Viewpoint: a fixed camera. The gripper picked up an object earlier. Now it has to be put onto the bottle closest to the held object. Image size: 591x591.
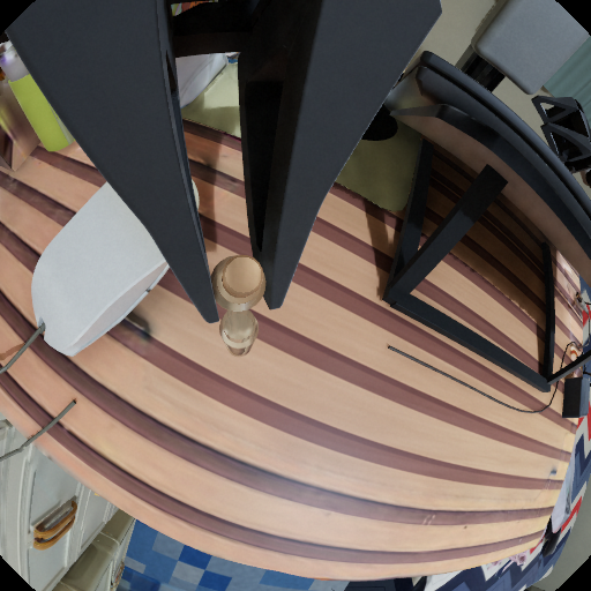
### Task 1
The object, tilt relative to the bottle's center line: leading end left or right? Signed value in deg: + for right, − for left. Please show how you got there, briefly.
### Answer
Leading end at (235,287)
20 mm back along its center line: (240,279)
If it were straight, that would be at (235,260)
The difference has a component of 6.2 px right
At about 4.48 px/mm, that's 6.2 / 4.48 = 1.4 mm
Its tail end leans asin(1.4 / 20) = 4° that way, so its leading end points left
Answer: -4

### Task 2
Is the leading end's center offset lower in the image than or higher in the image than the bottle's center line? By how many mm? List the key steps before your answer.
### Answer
Leading end at (235,287), bottle at (238,322)
Gap along the axis ≈ 7.6 mm
Pushed straight on, it lands at (235,294)
Its miss has a component of 27.9 px up in the image
Scale that way ≈ 3.09 px/mm
Offset = 27.9 / 3.09 = 9.0 mm
Answer: 9.0 mm higher

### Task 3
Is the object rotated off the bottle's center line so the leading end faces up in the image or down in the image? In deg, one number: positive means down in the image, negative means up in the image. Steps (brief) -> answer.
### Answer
Leading end at (235,287)
20 mm back along its center line: (240,279)
If it were straight, that would be at (235,260)
The difference has a component of 18.4 px down in the image
At about 4.2 px/mm, that's 18.4 / 4.2 = 4.4 mm
Its tail end leans asin(4.4 / 20) = 13° that way, so its leading end points up in the image
Answer: -13
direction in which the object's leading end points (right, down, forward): [-0.27, 0.05, 0.96]
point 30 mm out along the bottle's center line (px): (240,296)
